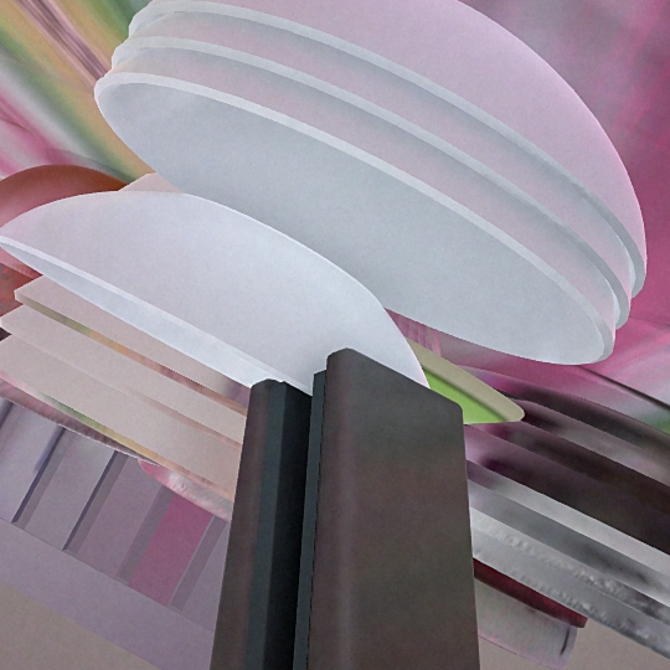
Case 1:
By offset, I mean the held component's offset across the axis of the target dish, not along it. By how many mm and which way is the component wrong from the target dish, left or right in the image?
8.4 mm left
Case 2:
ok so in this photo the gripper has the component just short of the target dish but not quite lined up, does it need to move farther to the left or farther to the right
farther to the right
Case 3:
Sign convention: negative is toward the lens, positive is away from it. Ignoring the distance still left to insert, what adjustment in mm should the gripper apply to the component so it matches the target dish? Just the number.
-22.5
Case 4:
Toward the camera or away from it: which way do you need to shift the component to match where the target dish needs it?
Toward
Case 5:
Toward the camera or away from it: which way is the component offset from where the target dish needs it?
Away
